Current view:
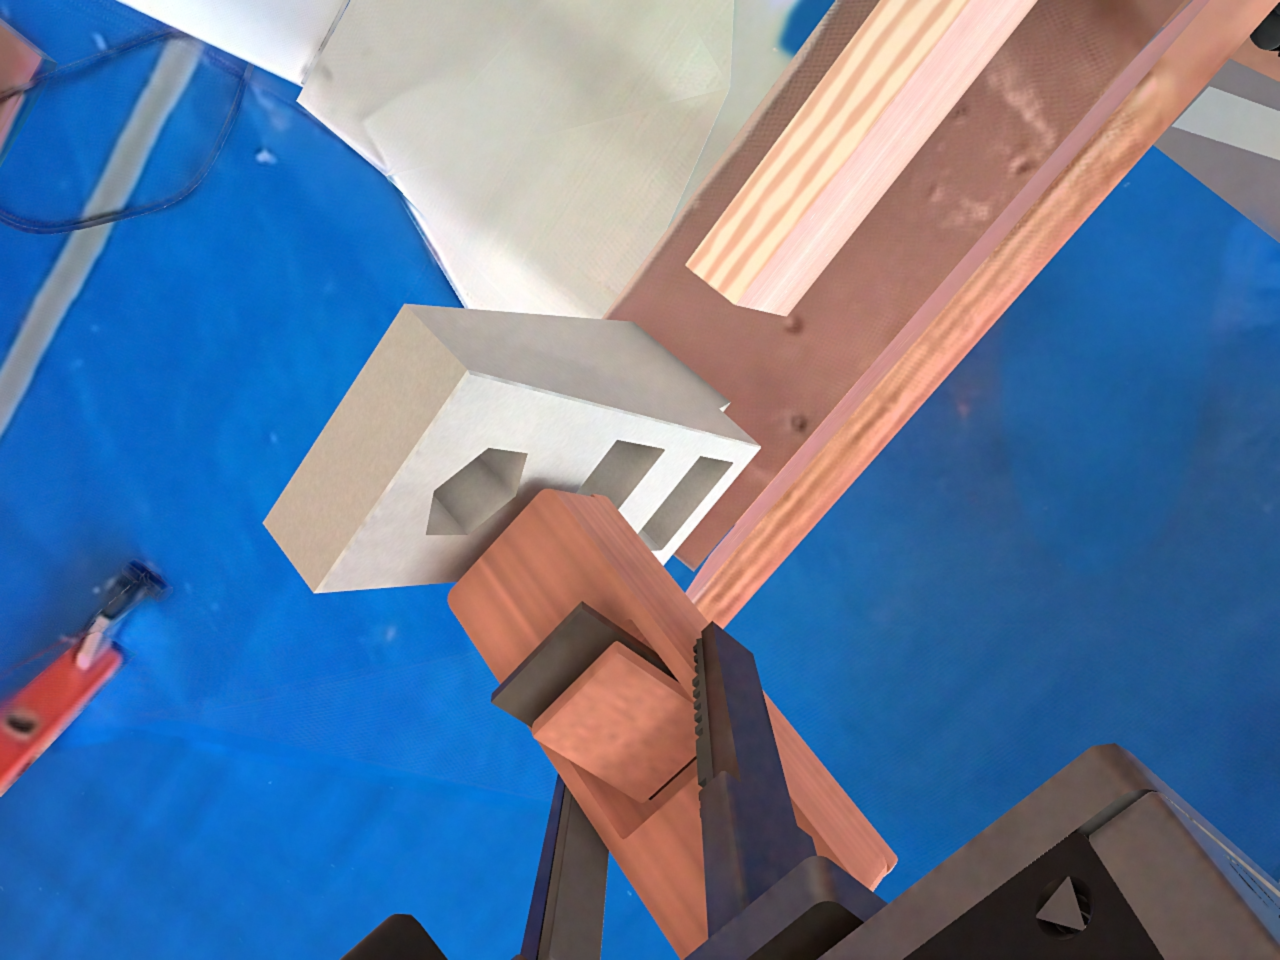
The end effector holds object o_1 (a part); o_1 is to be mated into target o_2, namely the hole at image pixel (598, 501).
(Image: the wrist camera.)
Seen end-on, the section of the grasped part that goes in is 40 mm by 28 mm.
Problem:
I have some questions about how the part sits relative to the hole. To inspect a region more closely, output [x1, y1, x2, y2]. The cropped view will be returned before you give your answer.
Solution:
[260, 400, 820, 960]
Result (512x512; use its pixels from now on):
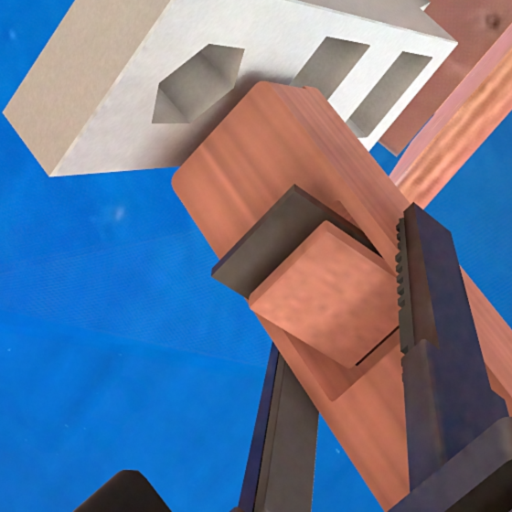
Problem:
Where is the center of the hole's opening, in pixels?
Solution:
(309, 92)
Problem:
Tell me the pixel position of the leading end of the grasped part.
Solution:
(245, 132)
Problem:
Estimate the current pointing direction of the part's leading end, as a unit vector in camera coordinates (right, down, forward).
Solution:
[-0.59, -0.70, 0.40]
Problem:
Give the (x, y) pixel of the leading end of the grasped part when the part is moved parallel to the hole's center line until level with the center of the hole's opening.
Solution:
(236, 122)
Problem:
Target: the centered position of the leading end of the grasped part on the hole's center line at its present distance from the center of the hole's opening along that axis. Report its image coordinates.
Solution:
(318, 101)
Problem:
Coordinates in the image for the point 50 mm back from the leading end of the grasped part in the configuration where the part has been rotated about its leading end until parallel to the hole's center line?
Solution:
(365, 267)
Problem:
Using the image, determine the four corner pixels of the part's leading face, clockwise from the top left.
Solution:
(263, 75), (317, 86), (229, 180), (167, 180)
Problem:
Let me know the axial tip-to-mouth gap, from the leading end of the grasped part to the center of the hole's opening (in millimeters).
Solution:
4 mm
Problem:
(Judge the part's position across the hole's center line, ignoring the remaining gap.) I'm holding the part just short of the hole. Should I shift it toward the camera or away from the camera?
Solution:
I should shift it away from the camera.
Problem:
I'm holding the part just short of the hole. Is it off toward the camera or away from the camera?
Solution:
It's off toward the camera.
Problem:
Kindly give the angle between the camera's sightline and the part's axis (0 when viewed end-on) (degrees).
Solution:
65.3°
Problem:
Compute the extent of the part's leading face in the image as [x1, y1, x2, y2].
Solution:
[167, 75, 317, 180]
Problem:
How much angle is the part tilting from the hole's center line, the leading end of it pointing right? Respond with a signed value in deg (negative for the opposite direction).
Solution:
4.9
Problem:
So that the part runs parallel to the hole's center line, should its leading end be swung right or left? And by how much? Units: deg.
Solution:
Left, 4.9°
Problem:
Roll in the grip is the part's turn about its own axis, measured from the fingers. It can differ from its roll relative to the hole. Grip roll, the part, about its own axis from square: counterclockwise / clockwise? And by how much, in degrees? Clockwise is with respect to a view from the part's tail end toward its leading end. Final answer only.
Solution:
Clockwise, 0.7°
